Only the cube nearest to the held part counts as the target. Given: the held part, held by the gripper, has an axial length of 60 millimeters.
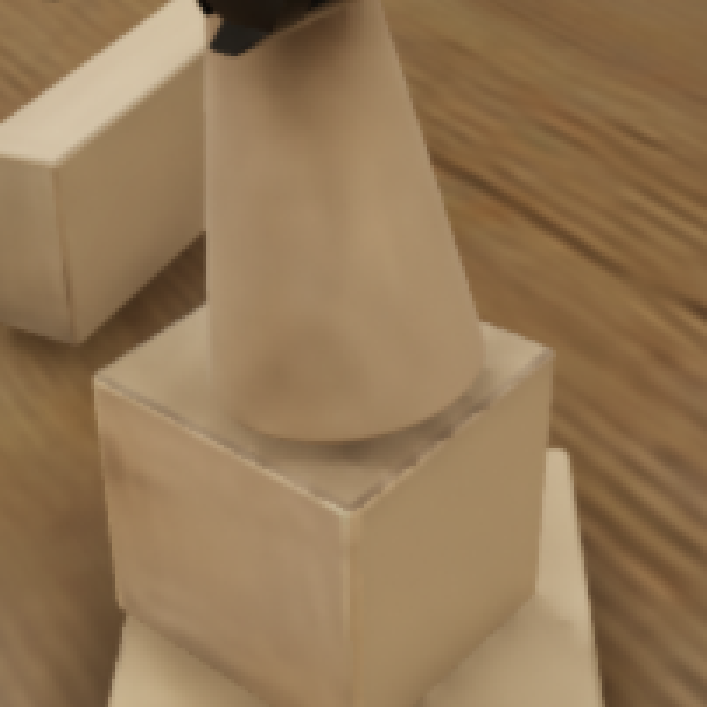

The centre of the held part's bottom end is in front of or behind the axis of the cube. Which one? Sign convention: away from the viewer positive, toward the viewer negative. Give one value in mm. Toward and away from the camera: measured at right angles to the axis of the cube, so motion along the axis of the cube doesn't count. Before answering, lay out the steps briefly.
Leading end at (344, 362), cube at (319, 361)
Gap along the axis ≈ 1.7 mm
Pushed straight on, it lands at (344, 378)
Its miss has a component of 17.1 px toward the viewer
Scale that way ≈ 6.43 px/mm
Offset = 17.1 / 6.43 = 2.7 mm
So: -2.7
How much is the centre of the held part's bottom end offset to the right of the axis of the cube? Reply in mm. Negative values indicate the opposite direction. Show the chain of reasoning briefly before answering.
Leading end at (344, 362), cube at (319, 361)
Gap along the axis ≈ 1.7 mm
Pushed straight on, it lands at (344, 378)
Its miss has a component of 25.4 px to the right
Scale that way ≈ 11.25 px/mm
Offset = 25.4 / 11.25 = 2.3 mm
So: 2.3
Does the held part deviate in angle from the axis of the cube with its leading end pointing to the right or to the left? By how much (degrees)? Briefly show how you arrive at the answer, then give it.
Leading end at (344, 362)
30 mm back along its center line: (296, 52)
If it were straight, that would be at (339, 50)
The difference has a component of 42.5 px to the left
At about 12.9 px/mm, that's 42.5 / 12.9 = 3.3 mm
Its back end leans asin(3.3 / 30) = 6° that way, so its leading end points to the right
So: right, 6°
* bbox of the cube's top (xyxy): [85, 242, 561, 514]
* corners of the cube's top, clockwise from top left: (85, 374), (292, 242), (561, 348), (352, 514)
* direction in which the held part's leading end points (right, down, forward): [0.23, 0.82, 0.52]
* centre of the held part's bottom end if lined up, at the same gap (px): (318, 346)
